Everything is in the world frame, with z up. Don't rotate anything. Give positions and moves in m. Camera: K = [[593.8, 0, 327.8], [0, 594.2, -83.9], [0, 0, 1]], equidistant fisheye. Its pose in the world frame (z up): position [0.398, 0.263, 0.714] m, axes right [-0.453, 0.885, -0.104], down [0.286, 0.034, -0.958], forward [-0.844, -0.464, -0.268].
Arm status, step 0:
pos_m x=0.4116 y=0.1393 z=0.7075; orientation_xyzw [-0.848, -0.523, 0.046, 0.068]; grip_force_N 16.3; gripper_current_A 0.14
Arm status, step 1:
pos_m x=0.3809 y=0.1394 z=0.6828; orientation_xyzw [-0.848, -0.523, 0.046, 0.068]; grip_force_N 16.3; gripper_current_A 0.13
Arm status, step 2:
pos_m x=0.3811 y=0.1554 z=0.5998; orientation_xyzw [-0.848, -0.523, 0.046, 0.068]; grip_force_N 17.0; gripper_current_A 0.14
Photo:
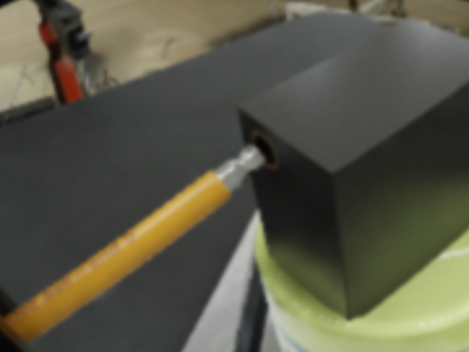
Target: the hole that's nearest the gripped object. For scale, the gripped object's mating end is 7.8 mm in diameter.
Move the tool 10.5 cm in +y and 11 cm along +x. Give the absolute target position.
x=0.4911 y=0.2604 z=0.5998
